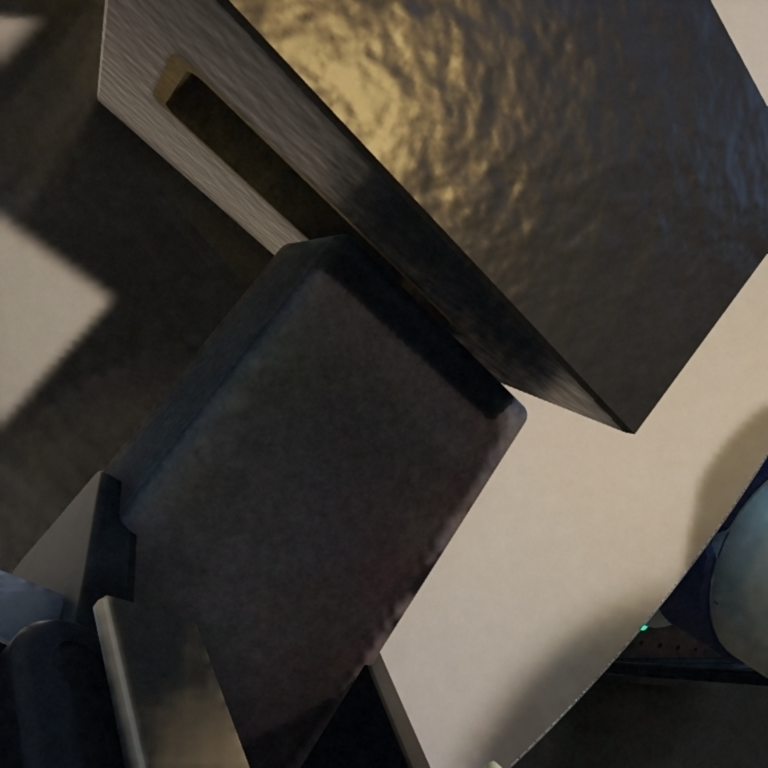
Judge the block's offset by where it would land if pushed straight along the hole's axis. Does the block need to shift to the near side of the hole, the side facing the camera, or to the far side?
near

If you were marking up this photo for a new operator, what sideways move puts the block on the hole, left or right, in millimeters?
Left, 26.3 mm

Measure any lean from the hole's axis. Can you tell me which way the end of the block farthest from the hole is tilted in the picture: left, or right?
Right

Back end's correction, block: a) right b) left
b

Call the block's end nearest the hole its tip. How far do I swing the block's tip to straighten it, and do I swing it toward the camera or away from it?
7°, toward the camera

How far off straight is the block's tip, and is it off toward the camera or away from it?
7°, away from the camera
